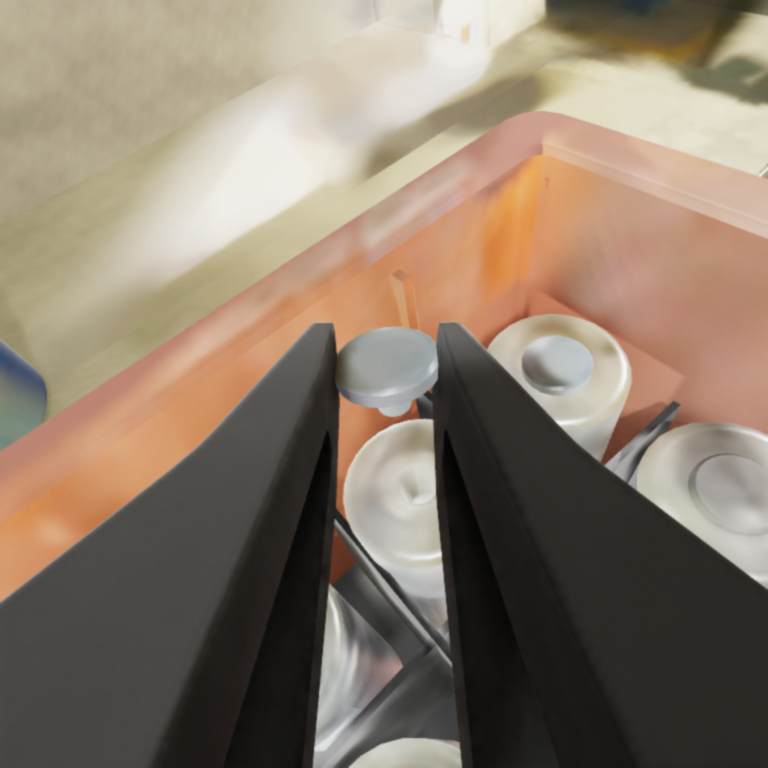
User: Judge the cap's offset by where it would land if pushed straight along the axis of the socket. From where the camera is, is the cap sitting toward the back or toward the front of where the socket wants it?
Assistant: front

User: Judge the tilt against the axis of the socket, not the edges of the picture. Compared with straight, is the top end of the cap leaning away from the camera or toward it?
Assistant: Away
